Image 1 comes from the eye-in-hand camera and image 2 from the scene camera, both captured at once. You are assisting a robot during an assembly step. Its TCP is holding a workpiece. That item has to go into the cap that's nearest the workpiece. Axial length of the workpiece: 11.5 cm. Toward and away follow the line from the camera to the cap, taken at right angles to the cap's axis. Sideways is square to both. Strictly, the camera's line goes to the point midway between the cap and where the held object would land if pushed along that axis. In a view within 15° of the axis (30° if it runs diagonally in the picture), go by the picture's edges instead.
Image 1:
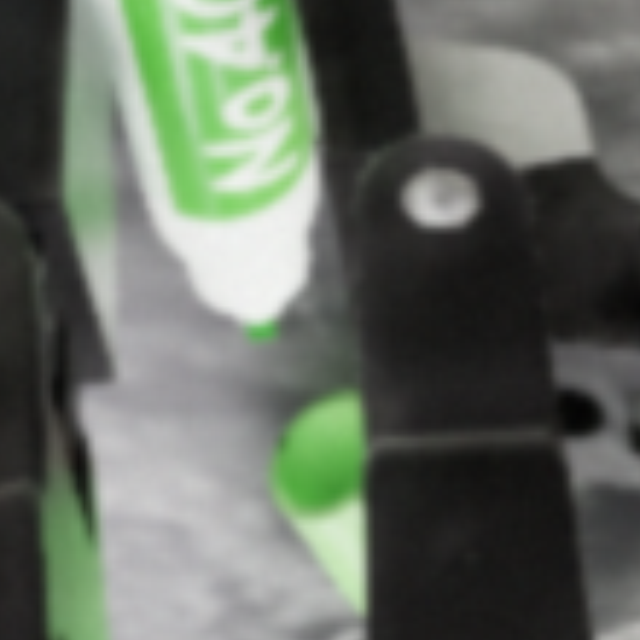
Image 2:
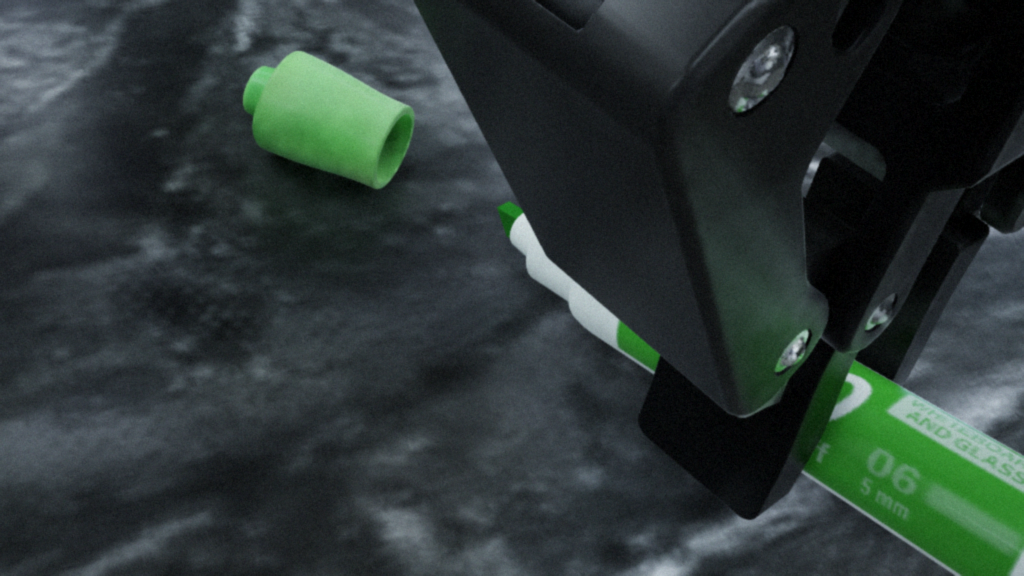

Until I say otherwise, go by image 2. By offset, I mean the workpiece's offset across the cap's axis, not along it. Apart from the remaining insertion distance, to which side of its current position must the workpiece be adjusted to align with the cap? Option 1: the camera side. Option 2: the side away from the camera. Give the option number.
2
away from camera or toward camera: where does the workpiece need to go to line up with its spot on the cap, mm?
away from camera, 4.8 mm
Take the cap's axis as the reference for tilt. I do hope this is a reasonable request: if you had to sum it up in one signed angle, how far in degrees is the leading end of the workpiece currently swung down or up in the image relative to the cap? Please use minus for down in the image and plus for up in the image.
+6°
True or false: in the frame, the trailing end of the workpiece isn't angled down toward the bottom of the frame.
False
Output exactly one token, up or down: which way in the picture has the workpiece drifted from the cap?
down
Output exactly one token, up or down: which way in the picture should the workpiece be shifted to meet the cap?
up
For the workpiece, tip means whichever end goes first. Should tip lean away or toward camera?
toward
